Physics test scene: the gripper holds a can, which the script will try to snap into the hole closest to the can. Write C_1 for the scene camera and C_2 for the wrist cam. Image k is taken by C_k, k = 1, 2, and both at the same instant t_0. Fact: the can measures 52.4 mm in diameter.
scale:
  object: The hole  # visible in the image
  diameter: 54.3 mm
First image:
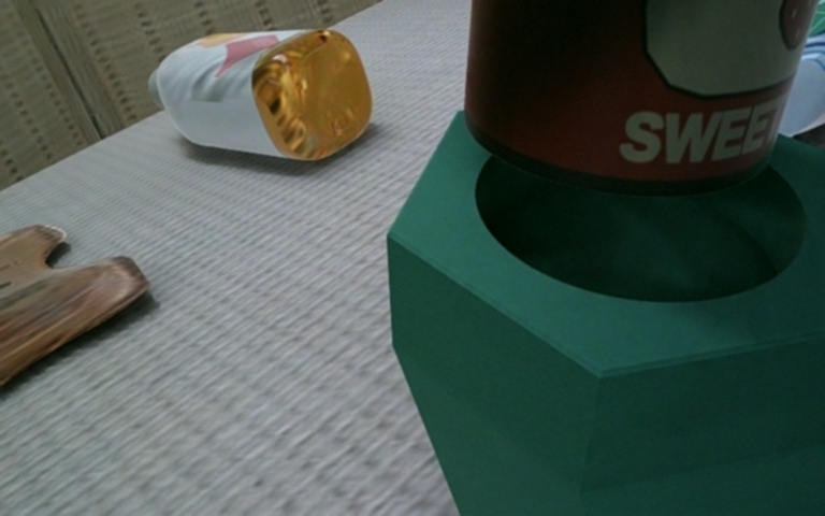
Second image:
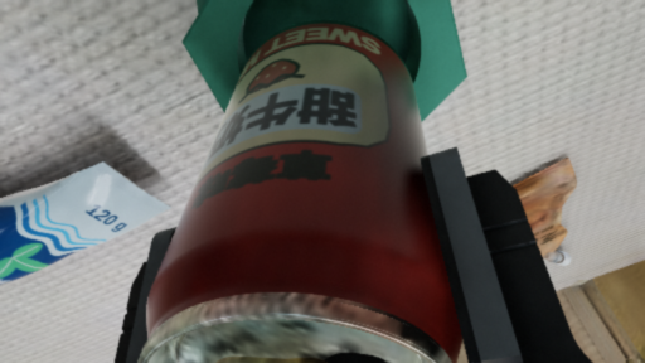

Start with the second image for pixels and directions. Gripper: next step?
Swing the can's rear end 5° to the right and 3° nearer to the camera, pivoting on its leading end. Shift the can 3 mm to the right and 11 mm nearer to the camera. Then slide it straight in.
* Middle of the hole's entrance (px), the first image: x=634, y=195
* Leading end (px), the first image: x=612, y=127
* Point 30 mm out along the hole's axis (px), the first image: x=665, y=26
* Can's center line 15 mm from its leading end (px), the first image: x=627, y=43
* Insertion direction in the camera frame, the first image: [0.02, 0.78, 0.63]
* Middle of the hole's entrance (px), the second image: x=329, y=60
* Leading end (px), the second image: x=325, y=106
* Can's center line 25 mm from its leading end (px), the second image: x=321, y=156
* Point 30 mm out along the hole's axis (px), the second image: x=335, y=106
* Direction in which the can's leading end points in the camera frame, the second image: [0.06, -0.64, 0.76]
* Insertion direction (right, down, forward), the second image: [-0.03, -0.59, 0.81]
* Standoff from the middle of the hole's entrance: 7 mm
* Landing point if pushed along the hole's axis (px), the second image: x=325, y=95
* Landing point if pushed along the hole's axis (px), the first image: x=607, y=161

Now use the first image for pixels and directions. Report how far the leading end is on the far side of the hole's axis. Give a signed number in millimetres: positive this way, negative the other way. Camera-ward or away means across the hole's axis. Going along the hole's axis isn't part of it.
10

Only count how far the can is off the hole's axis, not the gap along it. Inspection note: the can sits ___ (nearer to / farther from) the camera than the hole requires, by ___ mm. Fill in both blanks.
Farther from, 10 mm

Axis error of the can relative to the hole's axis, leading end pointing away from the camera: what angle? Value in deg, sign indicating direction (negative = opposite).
-6
